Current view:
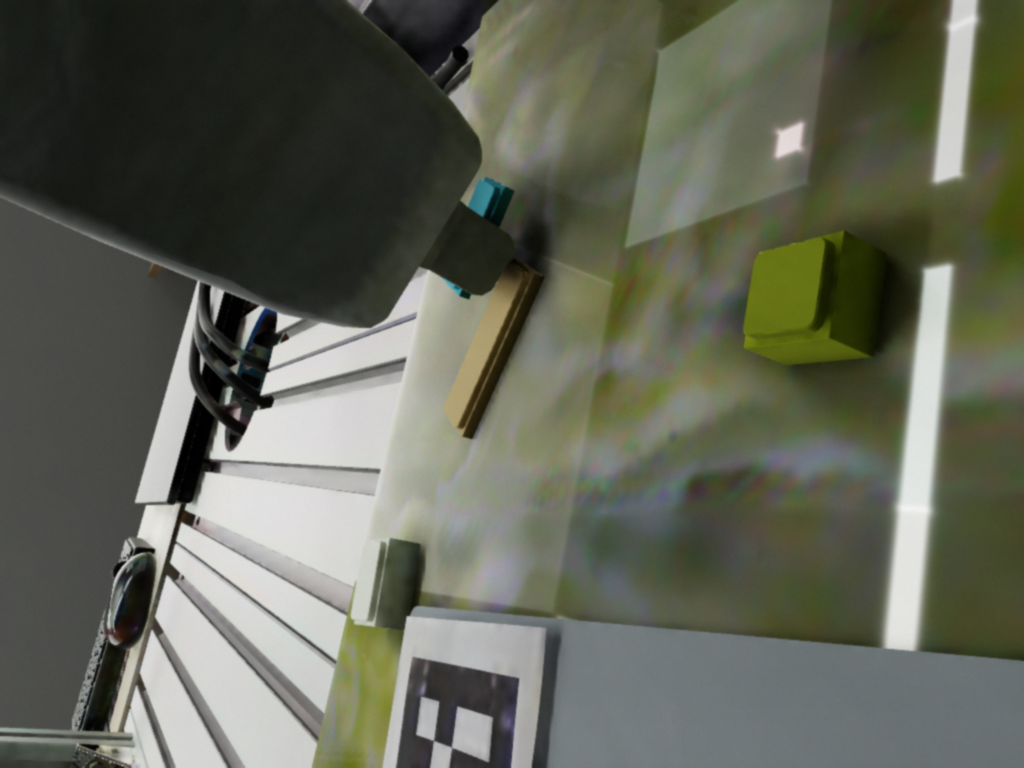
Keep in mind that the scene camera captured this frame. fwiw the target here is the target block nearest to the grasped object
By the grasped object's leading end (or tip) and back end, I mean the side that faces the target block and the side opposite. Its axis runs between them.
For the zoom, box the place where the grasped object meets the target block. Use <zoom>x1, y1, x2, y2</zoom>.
<zoom>170, 0, 690, 520</zoom>
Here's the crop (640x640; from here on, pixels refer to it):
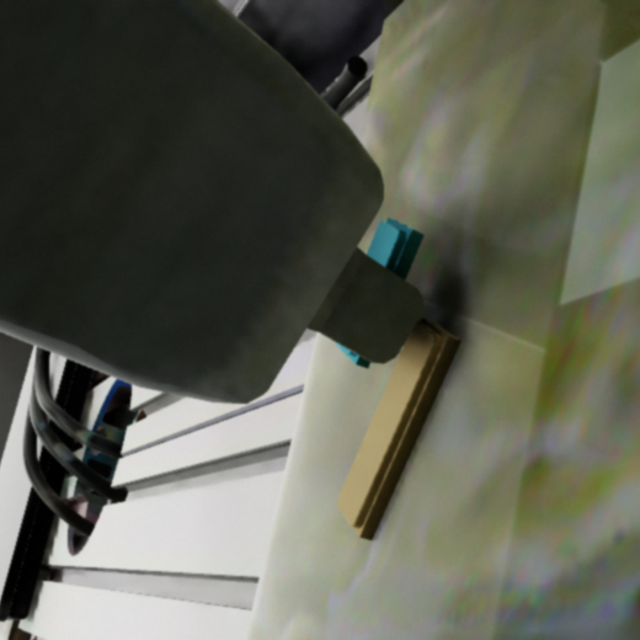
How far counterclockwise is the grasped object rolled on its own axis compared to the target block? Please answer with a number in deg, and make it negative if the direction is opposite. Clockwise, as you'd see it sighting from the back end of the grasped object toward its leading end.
0
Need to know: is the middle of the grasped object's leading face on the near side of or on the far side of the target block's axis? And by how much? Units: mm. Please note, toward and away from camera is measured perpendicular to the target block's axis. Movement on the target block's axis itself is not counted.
Far side, 14.4 mm
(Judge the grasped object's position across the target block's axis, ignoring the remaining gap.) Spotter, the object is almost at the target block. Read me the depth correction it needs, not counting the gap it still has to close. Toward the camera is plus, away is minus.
+14.4 mm
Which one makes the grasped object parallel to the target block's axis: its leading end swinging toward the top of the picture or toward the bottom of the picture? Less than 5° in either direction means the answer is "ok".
ok
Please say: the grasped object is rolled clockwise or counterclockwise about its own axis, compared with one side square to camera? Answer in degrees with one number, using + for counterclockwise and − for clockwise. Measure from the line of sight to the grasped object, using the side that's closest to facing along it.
-6
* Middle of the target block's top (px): (383,424)
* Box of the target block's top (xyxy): [334, 319, 437, 529]
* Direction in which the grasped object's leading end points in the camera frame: [0.85, 0.25, 0.47]
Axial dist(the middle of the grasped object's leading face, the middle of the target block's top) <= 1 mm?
No
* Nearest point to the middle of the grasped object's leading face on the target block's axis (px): (366,418)
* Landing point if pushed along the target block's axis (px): (399,301)
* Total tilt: 1°
